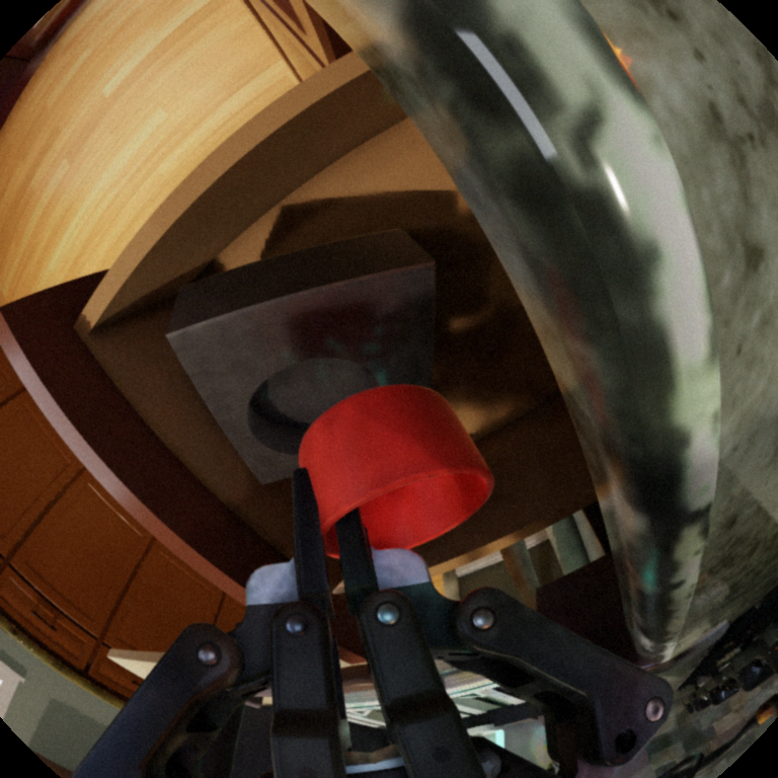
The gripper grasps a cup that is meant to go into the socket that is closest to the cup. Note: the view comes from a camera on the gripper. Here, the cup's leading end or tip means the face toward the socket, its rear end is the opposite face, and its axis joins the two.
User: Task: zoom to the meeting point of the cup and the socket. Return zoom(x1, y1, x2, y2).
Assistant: zoom(80, 180, 490, 590)
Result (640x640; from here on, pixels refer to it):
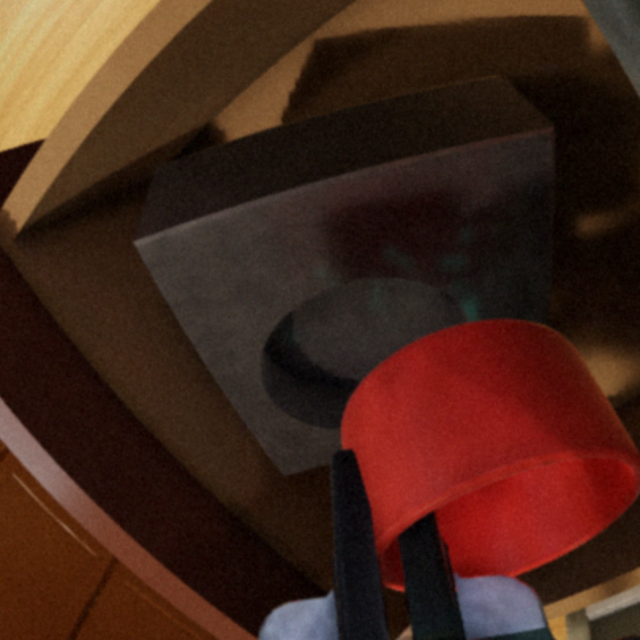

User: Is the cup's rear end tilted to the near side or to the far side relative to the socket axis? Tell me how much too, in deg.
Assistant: far side, 0.2°

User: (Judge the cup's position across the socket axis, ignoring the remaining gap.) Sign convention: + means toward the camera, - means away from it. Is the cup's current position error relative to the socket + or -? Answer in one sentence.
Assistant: The error is +.

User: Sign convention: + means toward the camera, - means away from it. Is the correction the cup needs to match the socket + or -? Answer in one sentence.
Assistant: The correction is -.
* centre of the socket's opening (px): [369, 364]
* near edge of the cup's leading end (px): [445, 321]
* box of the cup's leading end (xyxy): [342, 313, 571, 468]

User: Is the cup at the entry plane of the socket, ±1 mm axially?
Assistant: no
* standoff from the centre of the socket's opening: 0.0308 m
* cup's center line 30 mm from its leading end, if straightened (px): [512, 530]
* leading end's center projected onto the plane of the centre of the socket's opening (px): [424, 304]
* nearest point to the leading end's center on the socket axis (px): [395, 462]
